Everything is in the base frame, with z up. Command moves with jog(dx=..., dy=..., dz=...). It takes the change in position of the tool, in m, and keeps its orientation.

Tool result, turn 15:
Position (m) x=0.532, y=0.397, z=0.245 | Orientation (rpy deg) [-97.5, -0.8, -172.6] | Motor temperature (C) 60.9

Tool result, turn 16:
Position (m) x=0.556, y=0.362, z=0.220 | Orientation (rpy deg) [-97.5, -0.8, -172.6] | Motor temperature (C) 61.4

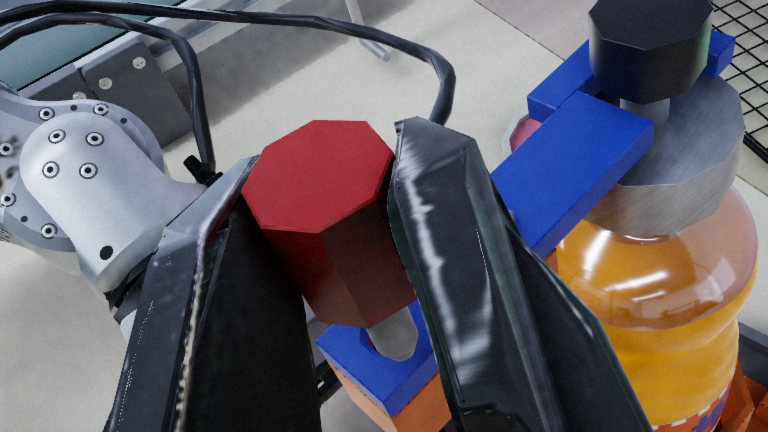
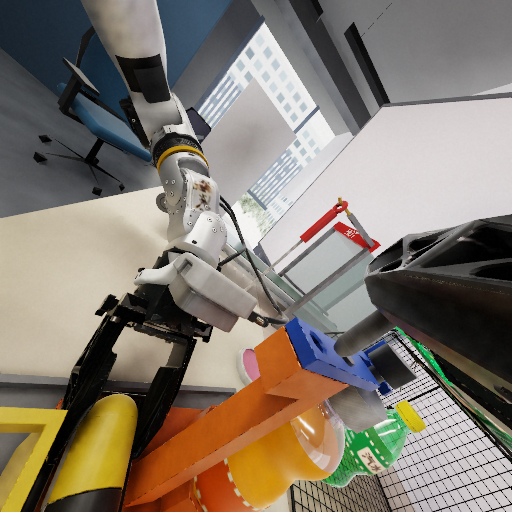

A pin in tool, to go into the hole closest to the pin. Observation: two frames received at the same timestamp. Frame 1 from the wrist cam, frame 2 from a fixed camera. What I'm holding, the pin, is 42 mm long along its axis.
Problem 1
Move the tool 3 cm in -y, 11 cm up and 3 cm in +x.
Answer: jog(dx=0.030, dy=-0.030, dz=0.110)
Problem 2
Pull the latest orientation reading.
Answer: [-97.5, -0.8, -172.6]
